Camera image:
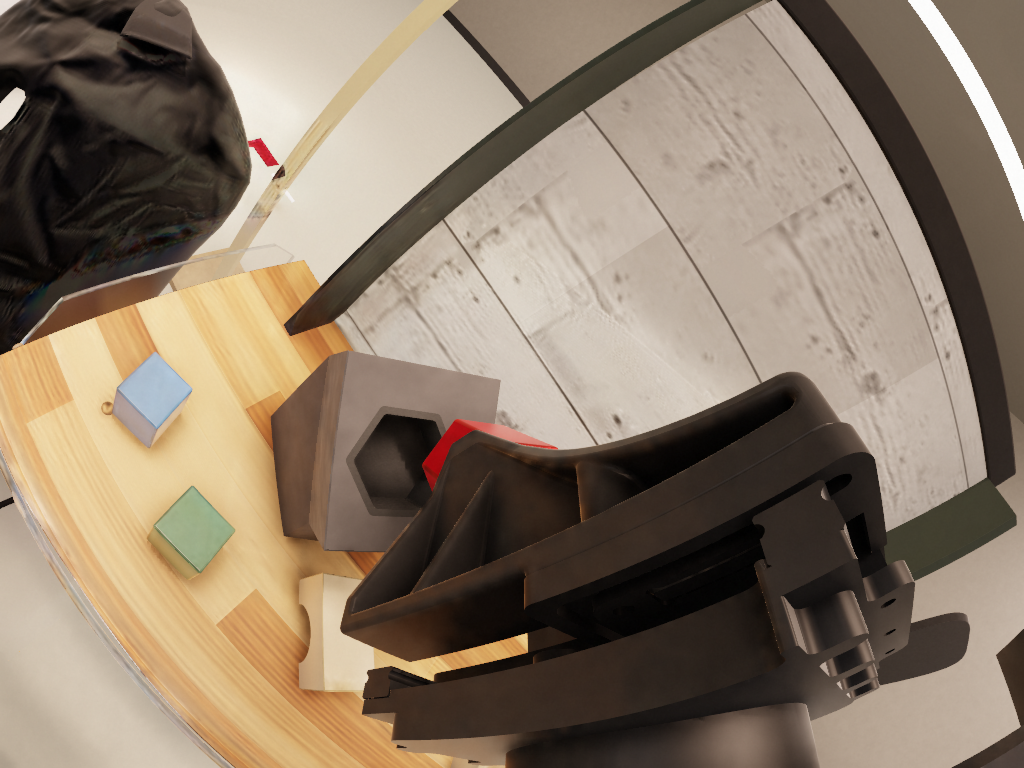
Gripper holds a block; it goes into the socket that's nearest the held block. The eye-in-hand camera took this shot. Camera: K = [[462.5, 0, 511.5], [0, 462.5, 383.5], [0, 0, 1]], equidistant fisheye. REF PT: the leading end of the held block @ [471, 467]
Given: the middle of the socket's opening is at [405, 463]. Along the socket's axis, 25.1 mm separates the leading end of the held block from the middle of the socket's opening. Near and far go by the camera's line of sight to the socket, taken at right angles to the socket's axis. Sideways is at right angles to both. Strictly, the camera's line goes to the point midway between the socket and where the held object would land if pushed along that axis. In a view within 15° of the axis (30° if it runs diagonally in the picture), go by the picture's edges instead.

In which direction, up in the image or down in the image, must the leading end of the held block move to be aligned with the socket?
Down
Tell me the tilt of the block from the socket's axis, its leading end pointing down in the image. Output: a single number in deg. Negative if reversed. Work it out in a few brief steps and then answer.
Leading end at [471, 467]
10 mm back along its center line: [482, 474]
If it were straight, that would be at [484, 471]
The difference has a component of 3.5 px down in the image
At about 2.63 px/mm, that's 3.5 / 2.63 = 1.3 mm
Its back end leans asin(1.3 / 10) = 7° that way, so its leading end points up in the image
Answer: -7
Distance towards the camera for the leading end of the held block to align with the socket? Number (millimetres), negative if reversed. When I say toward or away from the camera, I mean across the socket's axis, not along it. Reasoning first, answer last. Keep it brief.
Leading end at [471, 467], socket at [405, 463]
Gap along the axis ≈ 25.1 mm
Pushed straight in, it lands at [445, 458]
Its miss has a component of 35.3 px away from the camera
Scale that way ≈ 2.1 px/mm
Offset = 35.3 / 2.1 = 16.8 mm
Answer: 16.8
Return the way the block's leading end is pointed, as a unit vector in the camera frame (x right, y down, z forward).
[-0.47, -0.11, 0.87]
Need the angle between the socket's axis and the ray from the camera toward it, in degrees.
22
